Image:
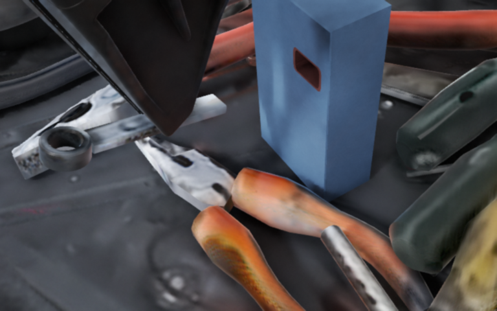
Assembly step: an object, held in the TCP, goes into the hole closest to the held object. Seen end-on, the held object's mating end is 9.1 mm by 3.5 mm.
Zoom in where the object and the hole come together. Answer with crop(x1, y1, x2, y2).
crop(160, 0, 360, 200)
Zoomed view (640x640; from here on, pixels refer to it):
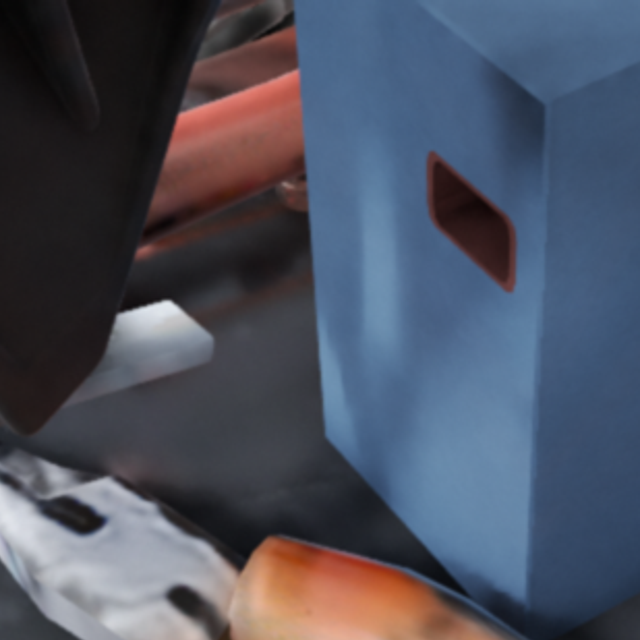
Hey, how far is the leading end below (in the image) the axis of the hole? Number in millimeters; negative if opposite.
-2.0
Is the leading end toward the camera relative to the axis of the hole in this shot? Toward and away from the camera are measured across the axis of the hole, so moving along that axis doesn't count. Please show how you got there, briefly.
Leading end at (188, 330), hole at (470, 221)
Gap along the axis ≈ 33.1 mm
Pushed straight in, it lands at (434, 218)
Its miss has a component of 31.5 px away from the camera
Scale that way ≈ 3.88 px/mm
Offset = 31.5 / 3.88 = 8.1 mm
Answer: No
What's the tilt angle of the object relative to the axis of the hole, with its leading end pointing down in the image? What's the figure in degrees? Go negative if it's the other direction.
6
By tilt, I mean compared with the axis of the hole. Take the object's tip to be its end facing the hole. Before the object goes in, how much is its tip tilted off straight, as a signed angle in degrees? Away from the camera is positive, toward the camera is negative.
+17°
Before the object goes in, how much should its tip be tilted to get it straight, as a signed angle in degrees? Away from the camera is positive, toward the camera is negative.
-17°
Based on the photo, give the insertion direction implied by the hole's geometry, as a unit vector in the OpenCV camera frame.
[0.85, -0.42, 0.31]
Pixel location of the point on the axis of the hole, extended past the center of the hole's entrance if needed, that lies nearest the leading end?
(216, 338)
